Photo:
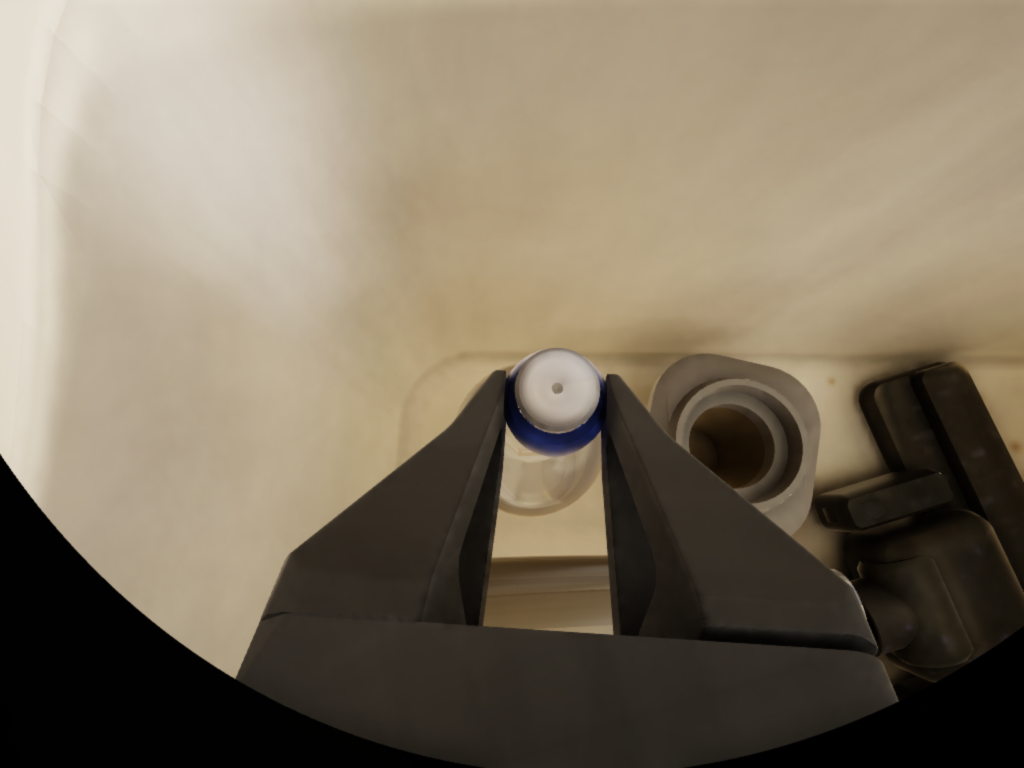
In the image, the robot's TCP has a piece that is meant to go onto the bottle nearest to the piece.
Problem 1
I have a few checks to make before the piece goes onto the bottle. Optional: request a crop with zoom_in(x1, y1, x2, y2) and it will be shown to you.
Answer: zoom_in(460, 340, 650, 530)
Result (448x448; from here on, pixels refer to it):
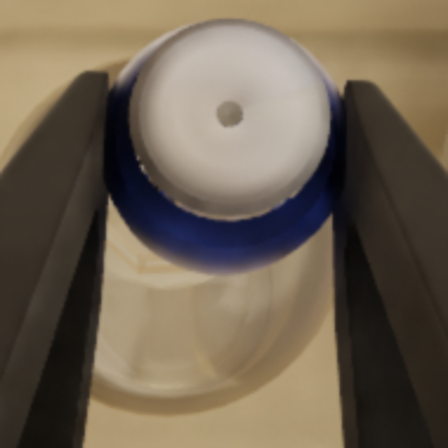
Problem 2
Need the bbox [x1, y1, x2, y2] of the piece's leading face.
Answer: [107, 48, 336, 274]
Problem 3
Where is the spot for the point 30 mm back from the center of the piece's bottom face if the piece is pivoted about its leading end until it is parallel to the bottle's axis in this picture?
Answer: (238, 104)
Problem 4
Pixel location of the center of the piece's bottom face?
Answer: (221, 159)
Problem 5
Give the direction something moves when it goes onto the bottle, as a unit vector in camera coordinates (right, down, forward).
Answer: [0.03, 0.21, 0.98]
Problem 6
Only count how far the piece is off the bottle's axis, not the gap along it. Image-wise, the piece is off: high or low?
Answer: High
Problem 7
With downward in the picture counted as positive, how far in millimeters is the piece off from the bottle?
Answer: -1.6 mm
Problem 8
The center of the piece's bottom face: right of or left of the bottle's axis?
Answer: right
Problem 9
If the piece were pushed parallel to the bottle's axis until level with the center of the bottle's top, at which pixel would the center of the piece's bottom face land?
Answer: (218, 166)
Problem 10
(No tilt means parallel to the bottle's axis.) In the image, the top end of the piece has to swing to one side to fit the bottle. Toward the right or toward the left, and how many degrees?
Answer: Toward the right, 1.5°
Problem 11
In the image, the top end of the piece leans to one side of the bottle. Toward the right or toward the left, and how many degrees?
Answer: Toward the left, 1.5°
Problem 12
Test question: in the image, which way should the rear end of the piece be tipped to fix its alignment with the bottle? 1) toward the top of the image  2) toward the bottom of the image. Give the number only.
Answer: 1
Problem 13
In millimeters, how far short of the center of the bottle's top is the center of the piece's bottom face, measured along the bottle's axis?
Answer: Hard to tell when looking along the axis: probably 1 to 17 mm. A side view would settle it.
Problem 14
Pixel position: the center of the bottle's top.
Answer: (167, 180)
